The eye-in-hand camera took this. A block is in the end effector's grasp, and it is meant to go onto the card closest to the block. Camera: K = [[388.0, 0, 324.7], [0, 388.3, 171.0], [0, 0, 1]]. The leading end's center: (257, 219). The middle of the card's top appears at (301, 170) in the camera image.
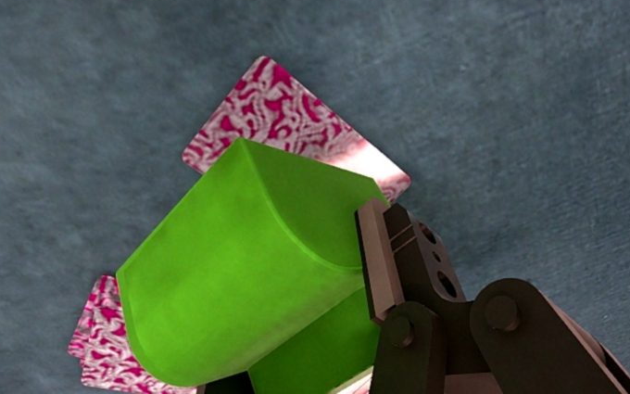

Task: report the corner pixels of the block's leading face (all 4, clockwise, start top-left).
(238, 134), (373, 176), (267, 267), (113, 273)
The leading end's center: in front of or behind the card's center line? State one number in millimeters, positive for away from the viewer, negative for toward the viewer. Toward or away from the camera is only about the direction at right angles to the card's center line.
-2.5
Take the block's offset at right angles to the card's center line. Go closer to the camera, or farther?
Farther.
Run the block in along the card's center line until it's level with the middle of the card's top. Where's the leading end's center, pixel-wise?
(263, 164)
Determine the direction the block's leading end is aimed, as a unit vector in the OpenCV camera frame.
[-0.43, -0.76, 0.49]
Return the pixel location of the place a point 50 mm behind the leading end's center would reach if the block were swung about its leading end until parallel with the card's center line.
(241, 345)
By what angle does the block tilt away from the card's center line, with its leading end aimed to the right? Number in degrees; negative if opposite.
-22
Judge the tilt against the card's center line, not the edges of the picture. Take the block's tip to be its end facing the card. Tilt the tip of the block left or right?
Right
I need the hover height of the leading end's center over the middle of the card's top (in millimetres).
45.6 mm
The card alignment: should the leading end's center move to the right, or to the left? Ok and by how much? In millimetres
Right, 16.4 mm
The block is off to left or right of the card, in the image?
Left
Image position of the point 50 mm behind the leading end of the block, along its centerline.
(322, 376)
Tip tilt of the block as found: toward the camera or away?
As found, the tip is tilted 31° toward the camera.
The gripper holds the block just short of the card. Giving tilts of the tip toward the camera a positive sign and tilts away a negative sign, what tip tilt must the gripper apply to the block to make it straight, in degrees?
-31°
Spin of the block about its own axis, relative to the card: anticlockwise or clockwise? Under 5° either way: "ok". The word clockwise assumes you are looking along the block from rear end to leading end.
ok
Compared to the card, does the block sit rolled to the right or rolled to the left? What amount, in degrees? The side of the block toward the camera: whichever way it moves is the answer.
Left, 2°
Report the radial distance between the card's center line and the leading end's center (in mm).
16.6 mm
